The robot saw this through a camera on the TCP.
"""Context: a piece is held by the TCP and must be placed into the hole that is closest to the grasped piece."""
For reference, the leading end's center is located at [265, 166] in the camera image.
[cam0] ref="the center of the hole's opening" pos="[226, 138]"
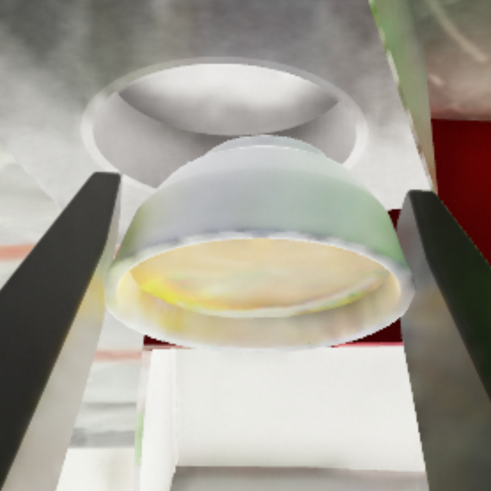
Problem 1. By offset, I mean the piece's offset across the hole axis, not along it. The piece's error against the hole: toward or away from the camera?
Away

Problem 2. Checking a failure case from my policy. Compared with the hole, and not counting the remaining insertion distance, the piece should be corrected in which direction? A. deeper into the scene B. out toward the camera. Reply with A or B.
B

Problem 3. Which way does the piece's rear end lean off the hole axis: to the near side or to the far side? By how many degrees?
Far side, 1 deg

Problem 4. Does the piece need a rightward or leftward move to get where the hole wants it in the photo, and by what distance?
Leftward, 6.0 mm

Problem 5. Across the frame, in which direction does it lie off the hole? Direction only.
right

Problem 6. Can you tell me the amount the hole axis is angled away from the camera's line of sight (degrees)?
60 deg

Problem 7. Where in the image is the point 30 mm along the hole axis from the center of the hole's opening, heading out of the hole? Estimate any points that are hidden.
[209, 356]

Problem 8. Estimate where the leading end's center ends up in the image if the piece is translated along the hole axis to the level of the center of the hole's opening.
[266, 146]

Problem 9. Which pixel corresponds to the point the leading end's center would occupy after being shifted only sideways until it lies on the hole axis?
[224, 158]

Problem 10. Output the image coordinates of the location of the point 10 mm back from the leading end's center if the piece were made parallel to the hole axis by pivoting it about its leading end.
[262, 233]
